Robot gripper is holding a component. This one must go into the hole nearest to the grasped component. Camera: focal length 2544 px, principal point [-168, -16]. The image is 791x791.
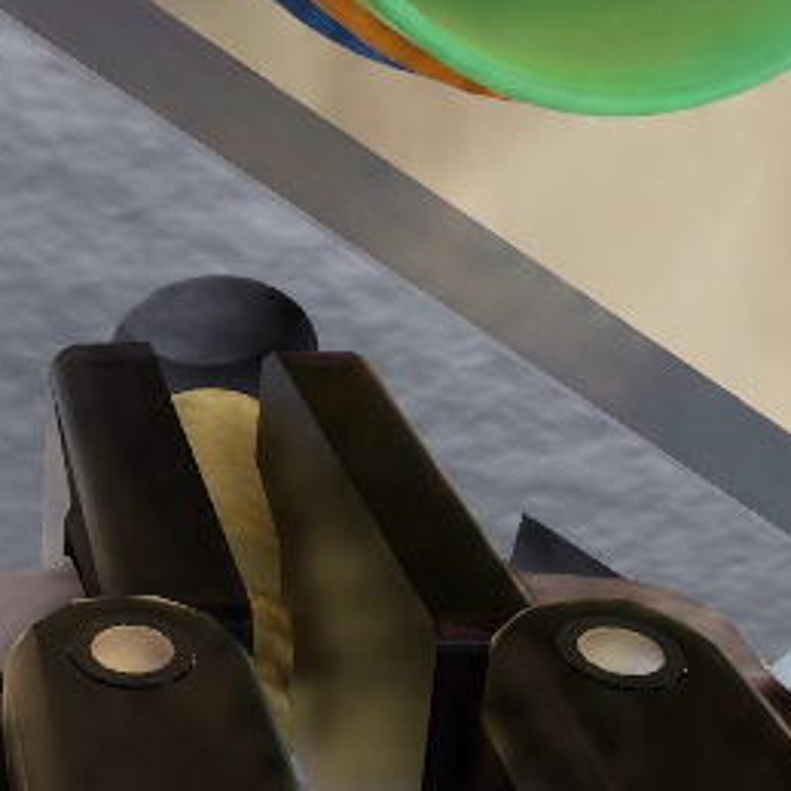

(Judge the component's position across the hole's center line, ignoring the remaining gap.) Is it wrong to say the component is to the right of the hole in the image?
Yes
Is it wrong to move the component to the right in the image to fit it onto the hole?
No
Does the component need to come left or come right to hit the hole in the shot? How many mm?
Right, 1.1 mm
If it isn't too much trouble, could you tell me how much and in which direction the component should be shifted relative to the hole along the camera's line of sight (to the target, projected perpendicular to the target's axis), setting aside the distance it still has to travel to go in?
8.6 mm away from the camera
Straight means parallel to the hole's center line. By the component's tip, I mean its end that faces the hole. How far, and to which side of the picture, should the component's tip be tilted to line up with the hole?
3° to the right
